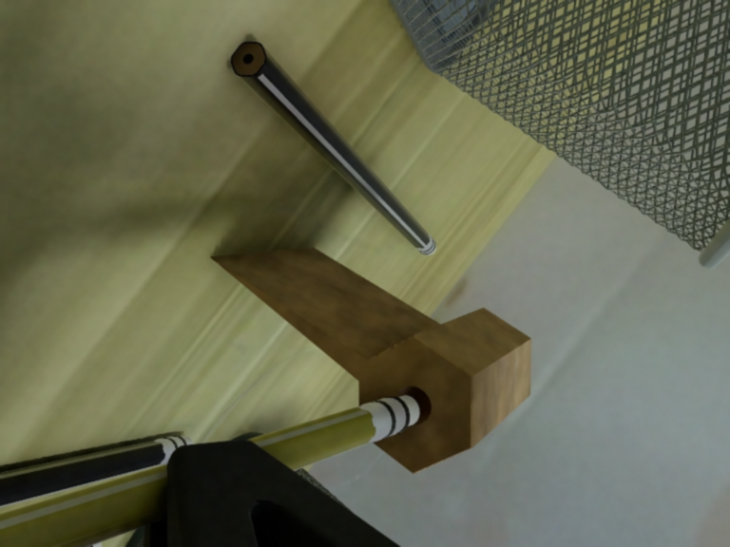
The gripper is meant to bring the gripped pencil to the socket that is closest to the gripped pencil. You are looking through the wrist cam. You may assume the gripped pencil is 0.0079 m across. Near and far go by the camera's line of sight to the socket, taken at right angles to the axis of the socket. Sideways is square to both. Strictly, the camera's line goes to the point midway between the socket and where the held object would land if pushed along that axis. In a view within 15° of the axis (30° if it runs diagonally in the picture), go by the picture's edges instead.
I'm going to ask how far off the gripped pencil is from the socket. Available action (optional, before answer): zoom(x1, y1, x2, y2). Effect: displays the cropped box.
zoom(310, 340, 460, 490)
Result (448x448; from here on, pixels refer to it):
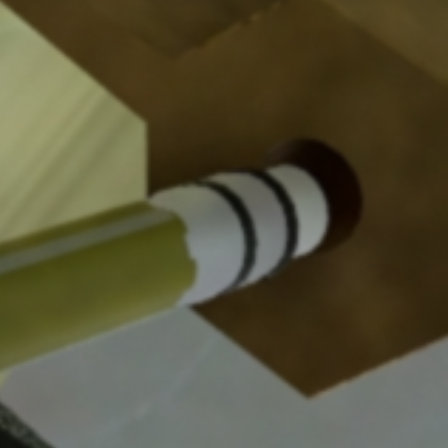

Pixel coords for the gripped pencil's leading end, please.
(294,208)

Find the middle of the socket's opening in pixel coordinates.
(307,195)

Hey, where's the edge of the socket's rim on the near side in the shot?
(352,167)

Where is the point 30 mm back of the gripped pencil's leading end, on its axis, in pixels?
(25,298)

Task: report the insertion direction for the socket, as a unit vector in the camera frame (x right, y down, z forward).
[0.44, -0.08, 0.89]

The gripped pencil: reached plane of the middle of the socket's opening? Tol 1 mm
Yes

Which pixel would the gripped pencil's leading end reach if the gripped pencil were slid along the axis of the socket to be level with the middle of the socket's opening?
(298,206)

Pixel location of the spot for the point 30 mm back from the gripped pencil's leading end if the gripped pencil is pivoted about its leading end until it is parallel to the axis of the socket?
(106,324)

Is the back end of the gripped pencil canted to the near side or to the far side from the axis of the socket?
Far side

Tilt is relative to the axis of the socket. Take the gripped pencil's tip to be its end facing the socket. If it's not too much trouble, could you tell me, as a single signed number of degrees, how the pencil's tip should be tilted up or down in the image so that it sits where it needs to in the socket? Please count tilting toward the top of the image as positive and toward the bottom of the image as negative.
+8°

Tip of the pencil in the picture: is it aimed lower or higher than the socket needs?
lower

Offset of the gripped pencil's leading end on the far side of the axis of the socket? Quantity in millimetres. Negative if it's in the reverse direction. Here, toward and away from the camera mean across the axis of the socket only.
+1

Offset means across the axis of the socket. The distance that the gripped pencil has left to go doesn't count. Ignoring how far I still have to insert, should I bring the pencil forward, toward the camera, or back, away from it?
I should bring it forward.
